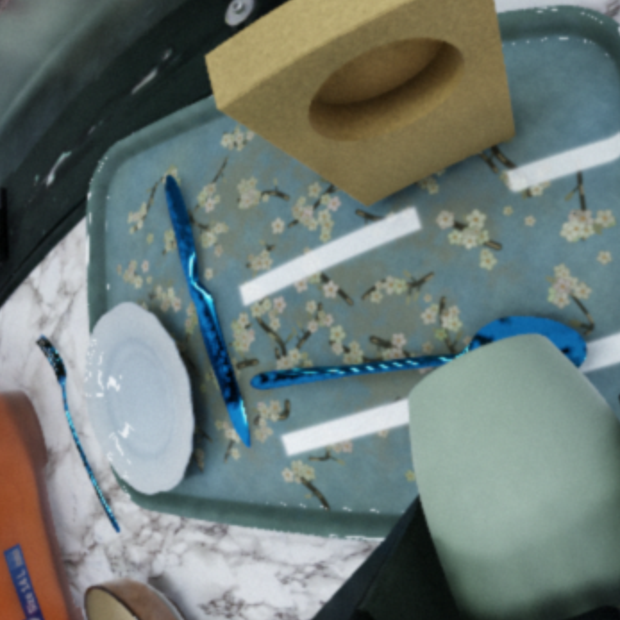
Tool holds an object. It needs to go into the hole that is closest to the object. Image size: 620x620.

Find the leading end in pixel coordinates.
(478, 370)
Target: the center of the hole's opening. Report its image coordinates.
(388, 93)
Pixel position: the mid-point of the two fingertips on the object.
(544, 483)
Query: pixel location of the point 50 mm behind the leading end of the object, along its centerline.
(544, 513)
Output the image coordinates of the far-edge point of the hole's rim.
(401, 128)
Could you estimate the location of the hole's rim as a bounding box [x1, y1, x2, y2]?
[308, 37, 465, 141]
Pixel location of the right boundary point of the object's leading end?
(547, 338)
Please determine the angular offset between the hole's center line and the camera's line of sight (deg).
58°
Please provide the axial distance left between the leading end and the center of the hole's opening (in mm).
108 mm
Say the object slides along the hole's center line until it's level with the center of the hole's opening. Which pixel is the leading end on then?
(358, 95)
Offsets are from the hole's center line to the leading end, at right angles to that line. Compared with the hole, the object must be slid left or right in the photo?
Right
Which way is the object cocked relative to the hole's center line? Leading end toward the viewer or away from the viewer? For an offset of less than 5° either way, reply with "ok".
away
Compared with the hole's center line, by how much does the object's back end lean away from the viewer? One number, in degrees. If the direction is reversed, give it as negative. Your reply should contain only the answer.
-16
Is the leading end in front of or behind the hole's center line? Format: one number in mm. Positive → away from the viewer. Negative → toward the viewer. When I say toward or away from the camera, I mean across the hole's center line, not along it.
-7
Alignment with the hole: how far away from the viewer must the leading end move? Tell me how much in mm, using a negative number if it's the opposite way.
+7
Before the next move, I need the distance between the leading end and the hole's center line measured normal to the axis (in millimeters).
13 mm
